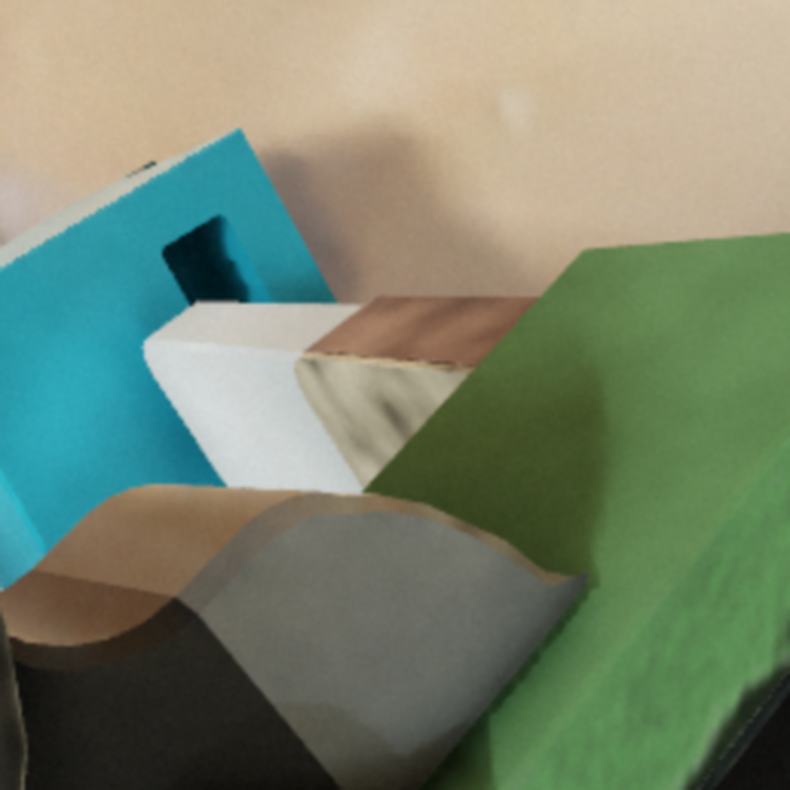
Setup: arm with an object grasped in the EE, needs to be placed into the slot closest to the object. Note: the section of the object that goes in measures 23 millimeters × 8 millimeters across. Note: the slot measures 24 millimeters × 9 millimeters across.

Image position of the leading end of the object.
[212, 404]

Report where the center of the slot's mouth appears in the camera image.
[242, 321]

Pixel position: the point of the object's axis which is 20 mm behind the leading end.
[287, 418]

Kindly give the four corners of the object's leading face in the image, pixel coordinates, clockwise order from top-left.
[135, 351], [192, 309], [287, 455], [232, 498]

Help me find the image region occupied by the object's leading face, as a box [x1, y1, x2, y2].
[135, 309, 287, 498]

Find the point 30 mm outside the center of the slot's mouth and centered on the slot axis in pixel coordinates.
[355, 308]

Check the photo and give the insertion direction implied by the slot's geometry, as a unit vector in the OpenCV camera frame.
[-0.26, 0.04, 0.97]

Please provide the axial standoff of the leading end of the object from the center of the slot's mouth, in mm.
4.3

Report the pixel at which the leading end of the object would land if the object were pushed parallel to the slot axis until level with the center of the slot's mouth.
[199, 404]

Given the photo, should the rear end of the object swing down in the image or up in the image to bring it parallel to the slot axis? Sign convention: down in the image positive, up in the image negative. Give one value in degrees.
-4

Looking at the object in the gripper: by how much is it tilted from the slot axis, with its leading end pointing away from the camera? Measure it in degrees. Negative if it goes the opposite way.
-1

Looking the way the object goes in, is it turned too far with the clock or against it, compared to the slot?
Against it

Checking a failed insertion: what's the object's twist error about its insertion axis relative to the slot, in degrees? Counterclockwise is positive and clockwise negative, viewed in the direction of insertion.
5°

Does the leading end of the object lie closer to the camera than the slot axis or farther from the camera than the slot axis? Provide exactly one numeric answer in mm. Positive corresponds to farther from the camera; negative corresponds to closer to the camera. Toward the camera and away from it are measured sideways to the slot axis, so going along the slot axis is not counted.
-5.7

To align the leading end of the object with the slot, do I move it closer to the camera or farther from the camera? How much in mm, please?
5.7 mm farther

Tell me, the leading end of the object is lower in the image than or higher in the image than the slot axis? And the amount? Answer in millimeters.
9.1 mm lower
